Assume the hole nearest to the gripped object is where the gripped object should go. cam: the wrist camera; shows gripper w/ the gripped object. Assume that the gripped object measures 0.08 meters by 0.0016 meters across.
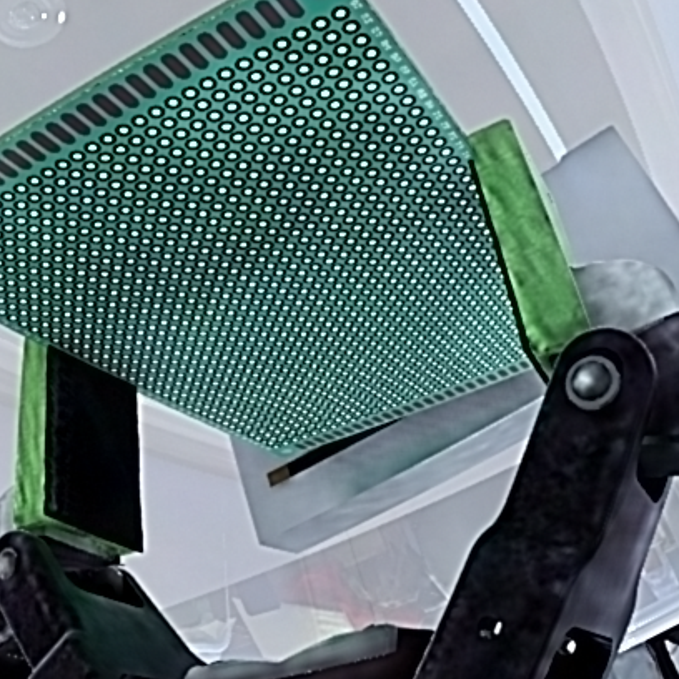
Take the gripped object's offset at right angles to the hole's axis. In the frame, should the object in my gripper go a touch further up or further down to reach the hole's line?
up
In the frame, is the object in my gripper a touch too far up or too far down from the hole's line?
down
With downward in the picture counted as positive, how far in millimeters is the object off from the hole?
+5 mm
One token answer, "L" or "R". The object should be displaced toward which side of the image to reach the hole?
L
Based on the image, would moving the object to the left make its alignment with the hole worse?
No
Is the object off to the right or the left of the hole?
It's off to the right.
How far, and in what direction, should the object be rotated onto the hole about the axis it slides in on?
9 degrees counterclockwise
